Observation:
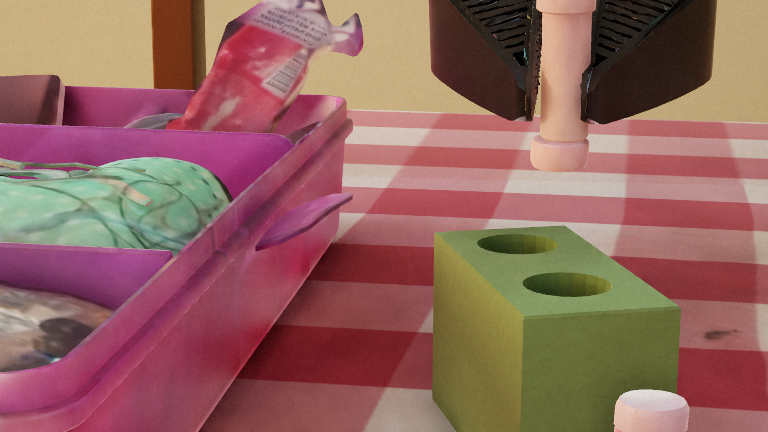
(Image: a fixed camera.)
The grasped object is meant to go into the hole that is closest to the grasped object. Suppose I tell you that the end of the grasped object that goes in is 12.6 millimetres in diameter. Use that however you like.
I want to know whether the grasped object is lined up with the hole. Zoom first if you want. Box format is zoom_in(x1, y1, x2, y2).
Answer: zoom_in(358, 0, 768, 410)
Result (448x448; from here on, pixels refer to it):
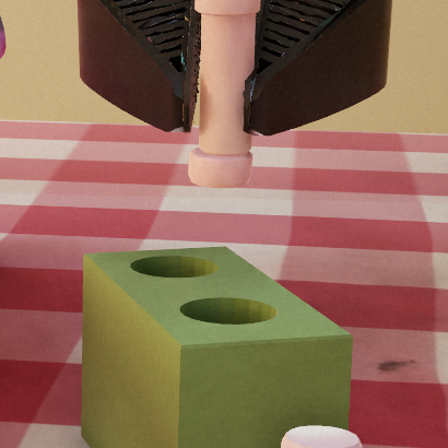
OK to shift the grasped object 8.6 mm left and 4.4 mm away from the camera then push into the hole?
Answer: No. Swing the grasped object's upper end 3 degrees away from the camera, pivoting on its bottom. Then make that move, and guide it straight in.
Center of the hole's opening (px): (174, 266)
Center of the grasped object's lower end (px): (219, 180)
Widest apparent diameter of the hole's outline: 88 px
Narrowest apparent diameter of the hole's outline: 22 px
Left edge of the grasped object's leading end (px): (187, 180)
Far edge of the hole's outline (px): (175, 255)
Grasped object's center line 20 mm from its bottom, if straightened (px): (222, 81)
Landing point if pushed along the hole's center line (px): (216, 273)
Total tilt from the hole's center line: 3 degrees
